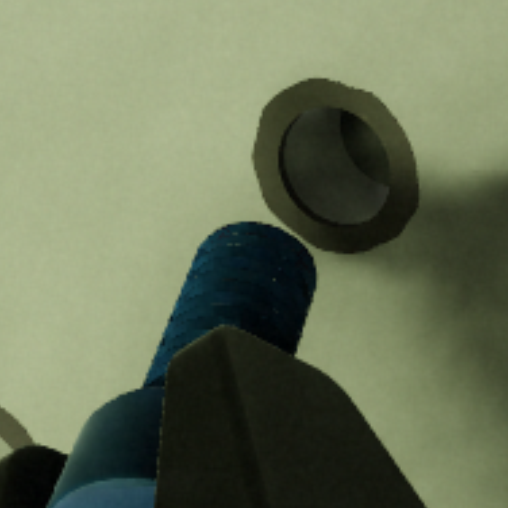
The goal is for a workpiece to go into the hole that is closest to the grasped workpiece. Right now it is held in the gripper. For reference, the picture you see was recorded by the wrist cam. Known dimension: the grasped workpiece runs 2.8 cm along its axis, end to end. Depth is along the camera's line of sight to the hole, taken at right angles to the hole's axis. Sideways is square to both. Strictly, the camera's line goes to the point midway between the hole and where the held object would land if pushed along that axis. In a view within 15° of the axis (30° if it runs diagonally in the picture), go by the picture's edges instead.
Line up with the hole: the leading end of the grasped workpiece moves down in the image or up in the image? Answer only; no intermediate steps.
up
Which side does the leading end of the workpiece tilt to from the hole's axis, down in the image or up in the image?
up
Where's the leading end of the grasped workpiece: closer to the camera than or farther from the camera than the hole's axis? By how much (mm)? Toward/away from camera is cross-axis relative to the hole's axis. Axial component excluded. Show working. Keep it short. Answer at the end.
Leading end at (256, 268), hole at (333, 167)
Gap along the axis ≈ 9.0 mm
Pushed straight in, it lands at (318, 228)
Its miss has a component of 45.6 px farther from the camera
Scale that way ≈ 12.0 px/mm
Offset = 45.6 / 12.0 = 3.8 mm
Answer: farther, 3.8 mm
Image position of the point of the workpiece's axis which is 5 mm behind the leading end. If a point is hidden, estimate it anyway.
(241, 313)
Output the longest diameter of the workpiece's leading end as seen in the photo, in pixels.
125 px
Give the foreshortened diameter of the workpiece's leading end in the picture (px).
98 px
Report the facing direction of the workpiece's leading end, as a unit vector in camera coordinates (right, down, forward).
[0.20, -0.50, 0.84]
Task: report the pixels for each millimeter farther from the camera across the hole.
12.2
